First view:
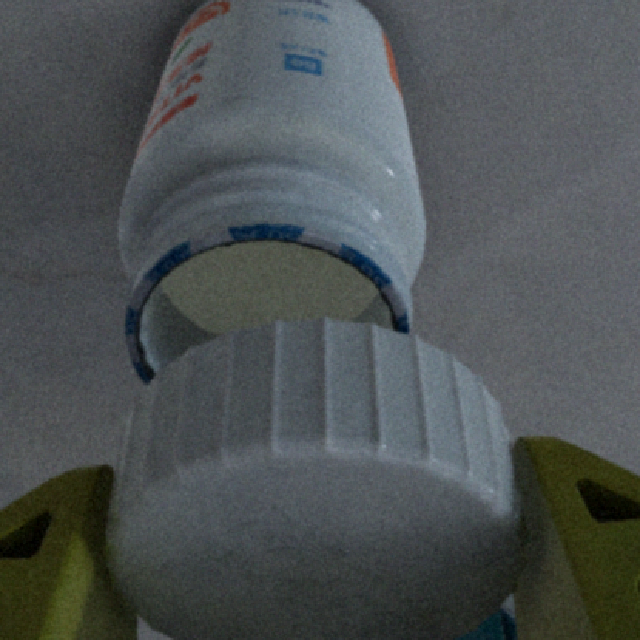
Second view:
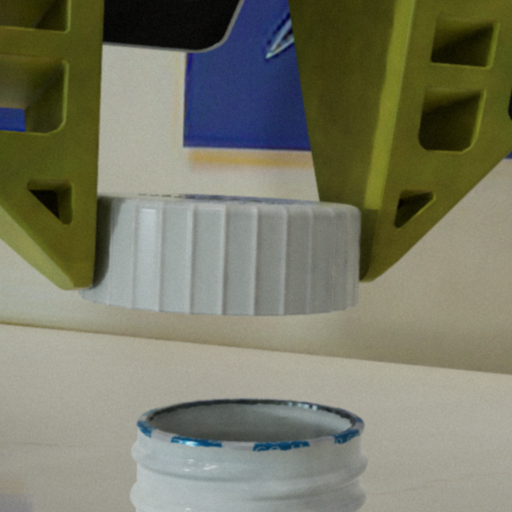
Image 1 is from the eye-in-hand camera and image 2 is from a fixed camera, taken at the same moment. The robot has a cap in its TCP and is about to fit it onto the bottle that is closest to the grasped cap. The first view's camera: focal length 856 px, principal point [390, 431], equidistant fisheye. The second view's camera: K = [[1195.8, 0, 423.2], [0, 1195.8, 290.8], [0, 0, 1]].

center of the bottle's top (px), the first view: [266, 346]
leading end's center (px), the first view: [315, 463]
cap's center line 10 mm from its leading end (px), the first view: [316, 540]
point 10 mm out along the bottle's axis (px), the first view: [264, 406]
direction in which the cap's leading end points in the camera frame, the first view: [-0.07, -0.75, 0.66]
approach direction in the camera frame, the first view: [-0.08, -0.76, 0.65]
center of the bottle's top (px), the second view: [252, 418]
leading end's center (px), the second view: [220, 298]
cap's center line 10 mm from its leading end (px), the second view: [223, 233]
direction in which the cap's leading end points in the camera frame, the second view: [-0.05, 0.99, 0.10]
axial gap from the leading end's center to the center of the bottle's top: 19.1 mm
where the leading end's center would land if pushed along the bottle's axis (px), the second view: [218, 421]
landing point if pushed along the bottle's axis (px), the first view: [312, 341]
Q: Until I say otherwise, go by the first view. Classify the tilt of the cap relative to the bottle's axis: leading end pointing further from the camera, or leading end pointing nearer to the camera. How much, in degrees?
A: 1° further
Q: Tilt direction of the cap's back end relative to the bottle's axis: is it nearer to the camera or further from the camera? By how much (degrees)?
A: 1° nearer
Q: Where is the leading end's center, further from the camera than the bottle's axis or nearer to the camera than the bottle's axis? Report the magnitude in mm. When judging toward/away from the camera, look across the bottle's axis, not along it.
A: 0.8 mm nearer
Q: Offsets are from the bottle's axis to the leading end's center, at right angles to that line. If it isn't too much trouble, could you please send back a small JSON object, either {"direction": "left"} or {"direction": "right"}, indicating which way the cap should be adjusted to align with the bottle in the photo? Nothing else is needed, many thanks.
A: {"direction": "left"}
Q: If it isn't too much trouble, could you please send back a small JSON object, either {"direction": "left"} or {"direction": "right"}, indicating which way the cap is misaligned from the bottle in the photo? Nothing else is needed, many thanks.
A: {"direction": "right"}
